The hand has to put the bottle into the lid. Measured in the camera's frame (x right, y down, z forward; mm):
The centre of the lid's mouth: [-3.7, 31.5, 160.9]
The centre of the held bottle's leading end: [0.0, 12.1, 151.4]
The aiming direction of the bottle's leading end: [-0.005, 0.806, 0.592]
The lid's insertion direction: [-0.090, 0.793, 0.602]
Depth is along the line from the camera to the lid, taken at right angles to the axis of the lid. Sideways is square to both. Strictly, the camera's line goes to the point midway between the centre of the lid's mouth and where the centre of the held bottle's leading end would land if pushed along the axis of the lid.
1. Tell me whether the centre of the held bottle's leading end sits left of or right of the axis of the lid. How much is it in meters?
Right, 0.0014 m
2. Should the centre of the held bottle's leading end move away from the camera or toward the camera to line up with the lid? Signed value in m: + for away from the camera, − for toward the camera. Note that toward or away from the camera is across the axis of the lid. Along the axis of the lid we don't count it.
-0.0043
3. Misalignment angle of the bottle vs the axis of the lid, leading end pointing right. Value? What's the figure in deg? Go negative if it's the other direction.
+5
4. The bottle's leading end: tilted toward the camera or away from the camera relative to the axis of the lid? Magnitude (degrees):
Toward, 1 degree
